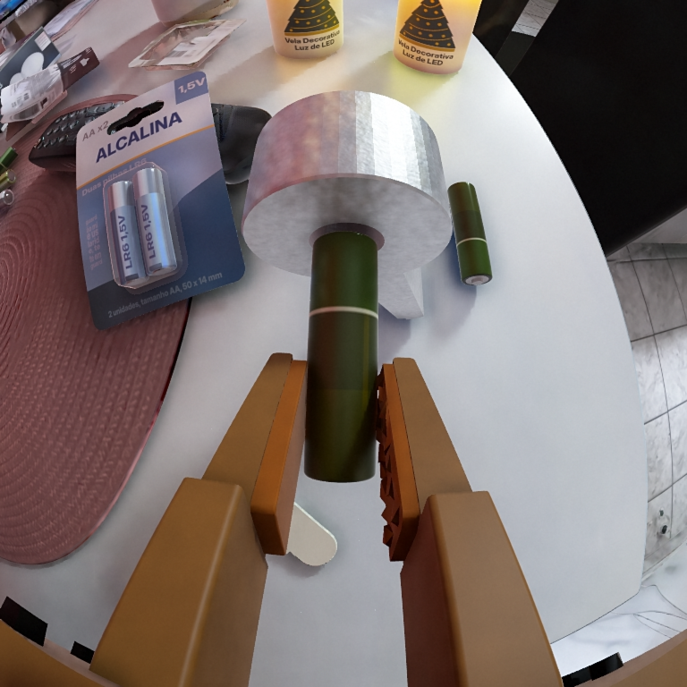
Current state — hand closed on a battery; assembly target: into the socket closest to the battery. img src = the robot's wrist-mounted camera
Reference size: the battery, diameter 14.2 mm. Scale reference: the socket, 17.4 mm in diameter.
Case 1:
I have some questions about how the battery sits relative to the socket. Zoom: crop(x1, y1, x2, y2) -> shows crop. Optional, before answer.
crop(210, 110, 610, 510)
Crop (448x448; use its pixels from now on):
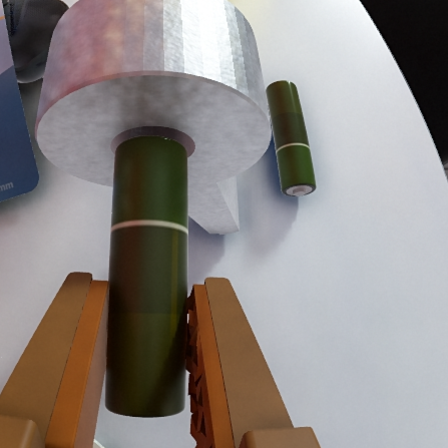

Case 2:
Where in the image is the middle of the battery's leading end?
(151, 144)

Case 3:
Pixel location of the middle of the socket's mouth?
(152, 147)

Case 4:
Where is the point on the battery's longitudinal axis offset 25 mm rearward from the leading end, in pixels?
(148, 270)

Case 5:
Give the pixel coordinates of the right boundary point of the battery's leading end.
(184, 145)

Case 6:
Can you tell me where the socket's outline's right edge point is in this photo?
(195, 148)

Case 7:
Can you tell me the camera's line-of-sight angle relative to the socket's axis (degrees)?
62 degrees

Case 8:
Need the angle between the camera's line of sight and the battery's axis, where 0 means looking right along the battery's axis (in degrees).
62 degrees

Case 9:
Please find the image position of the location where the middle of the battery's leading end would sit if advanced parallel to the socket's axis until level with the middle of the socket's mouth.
(151, 141)

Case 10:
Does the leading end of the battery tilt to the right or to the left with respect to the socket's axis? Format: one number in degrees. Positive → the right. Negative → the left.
1

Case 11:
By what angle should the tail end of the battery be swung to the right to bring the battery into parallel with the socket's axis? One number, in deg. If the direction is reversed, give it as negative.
1

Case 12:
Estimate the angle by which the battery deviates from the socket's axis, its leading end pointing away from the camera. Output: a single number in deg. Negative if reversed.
-1

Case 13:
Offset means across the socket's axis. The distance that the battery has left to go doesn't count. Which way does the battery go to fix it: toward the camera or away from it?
Away from the camera, 2.8 mm.

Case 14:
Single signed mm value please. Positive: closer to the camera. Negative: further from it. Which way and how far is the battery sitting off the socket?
2.8

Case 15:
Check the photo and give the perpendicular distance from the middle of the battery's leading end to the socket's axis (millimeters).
2.8 mm
